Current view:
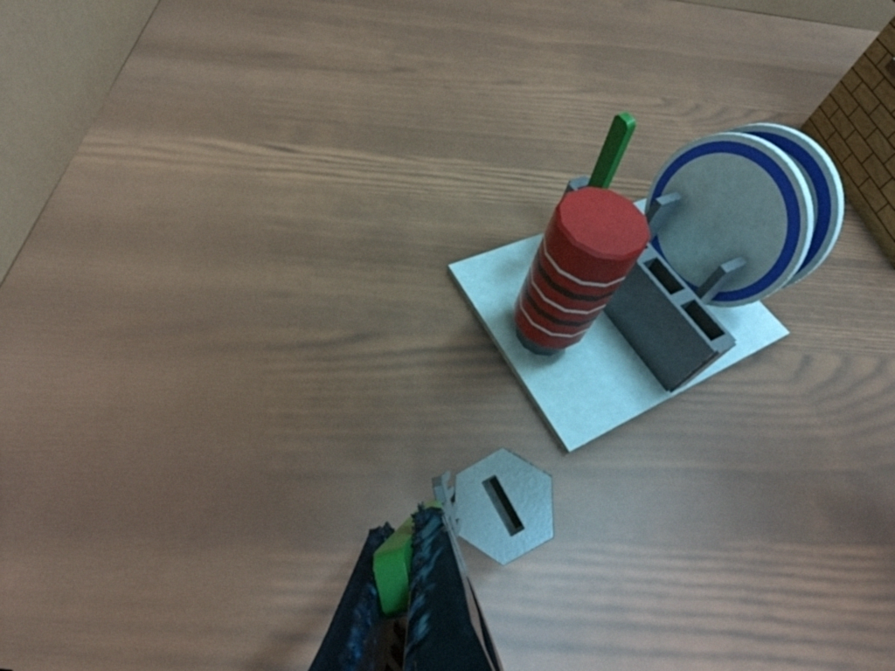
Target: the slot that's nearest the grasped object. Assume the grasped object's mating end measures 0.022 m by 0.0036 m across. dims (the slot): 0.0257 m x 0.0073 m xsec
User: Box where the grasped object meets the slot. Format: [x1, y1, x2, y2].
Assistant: [360, 390, 550, 580]
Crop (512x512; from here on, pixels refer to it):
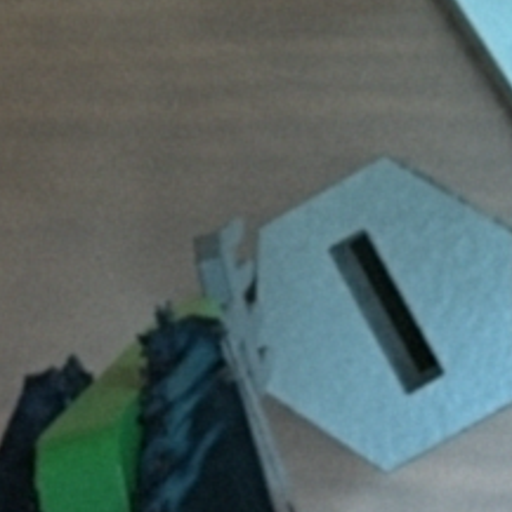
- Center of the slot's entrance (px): (385, 310)
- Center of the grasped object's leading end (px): (247, 287)
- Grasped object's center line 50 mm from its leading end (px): (207, 349)
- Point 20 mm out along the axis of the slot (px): (371, 321)
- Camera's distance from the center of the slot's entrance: 22.8 cm
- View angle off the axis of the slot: 7°
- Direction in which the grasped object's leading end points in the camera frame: [0.10, 0.18, 0.98]
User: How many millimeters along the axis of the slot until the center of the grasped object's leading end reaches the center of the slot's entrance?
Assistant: Unclear from nearly end-on: probably 7 to 31 mm. A side view would help.
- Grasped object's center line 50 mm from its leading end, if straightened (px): (161, 315)
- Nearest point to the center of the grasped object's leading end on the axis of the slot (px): (371, 321)
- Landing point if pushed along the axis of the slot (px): (272, 279)
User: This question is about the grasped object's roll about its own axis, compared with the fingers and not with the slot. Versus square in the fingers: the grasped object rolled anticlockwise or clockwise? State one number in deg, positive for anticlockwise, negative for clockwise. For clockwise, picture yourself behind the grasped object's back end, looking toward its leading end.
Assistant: -1
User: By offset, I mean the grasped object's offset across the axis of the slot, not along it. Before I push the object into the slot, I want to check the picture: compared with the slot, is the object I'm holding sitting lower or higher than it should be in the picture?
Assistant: higher
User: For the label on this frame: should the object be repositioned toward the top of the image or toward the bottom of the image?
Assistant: Bottom
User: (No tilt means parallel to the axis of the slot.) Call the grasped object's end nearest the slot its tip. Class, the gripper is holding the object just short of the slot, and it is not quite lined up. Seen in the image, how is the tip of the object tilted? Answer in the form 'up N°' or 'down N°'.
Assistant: up 4°
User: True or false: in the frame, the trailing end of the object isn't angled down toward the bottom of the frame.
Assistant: False
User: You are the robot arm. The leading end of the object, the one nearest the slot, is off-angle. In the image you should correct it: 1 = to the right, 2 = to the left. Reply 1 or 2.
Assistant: 1
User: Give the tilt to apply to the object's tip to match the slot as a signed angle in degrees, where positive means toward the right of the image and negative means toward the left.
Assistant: +6°
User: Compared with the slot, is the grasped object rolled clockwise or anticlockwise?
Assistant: Clockwise
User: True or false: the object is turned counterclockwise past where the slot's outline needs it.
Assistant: False
